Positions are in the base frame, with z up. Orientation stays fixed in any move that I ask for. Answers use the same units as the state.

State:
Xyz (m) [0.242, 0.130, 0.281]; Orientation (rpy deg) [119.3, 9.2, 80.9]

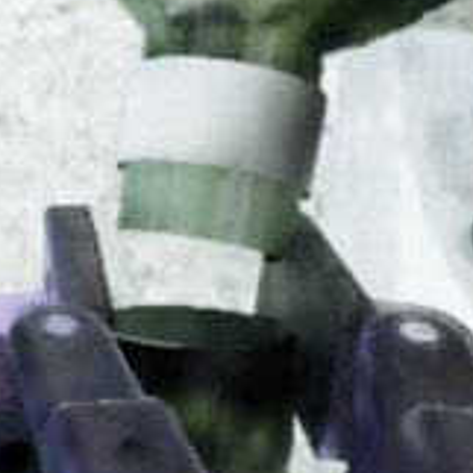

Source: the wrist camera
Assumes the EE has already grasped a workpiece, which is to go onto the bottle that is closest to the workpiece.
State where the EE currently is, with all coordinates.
[0.242, 0.130, 0.281]

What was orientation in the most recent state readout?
[119.3, 9.2, 80.9]
